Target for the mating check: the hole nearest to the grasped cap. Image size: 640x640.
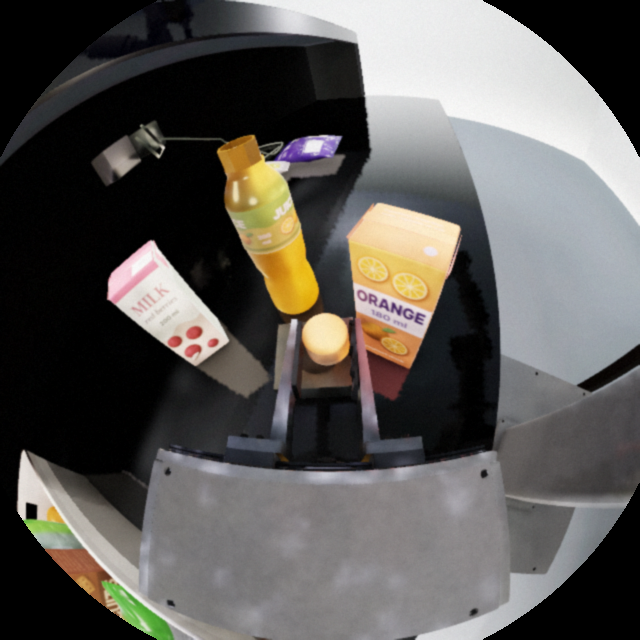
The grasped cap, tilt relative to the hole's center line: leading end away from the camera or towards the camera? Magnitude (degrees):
away, 3°
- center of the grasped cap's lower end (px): (328, 344)
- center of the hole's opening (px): (317, 352)
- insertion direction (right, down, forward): [0.17, 0.52, 0.84]
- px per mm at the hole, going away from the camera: 1.2
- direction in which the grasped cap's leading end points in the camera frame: [0.16, 0.47, 0.87]
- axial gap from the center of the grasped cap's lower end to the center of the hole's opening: 12.5 mm
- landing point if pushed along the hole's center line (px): (330, 351)
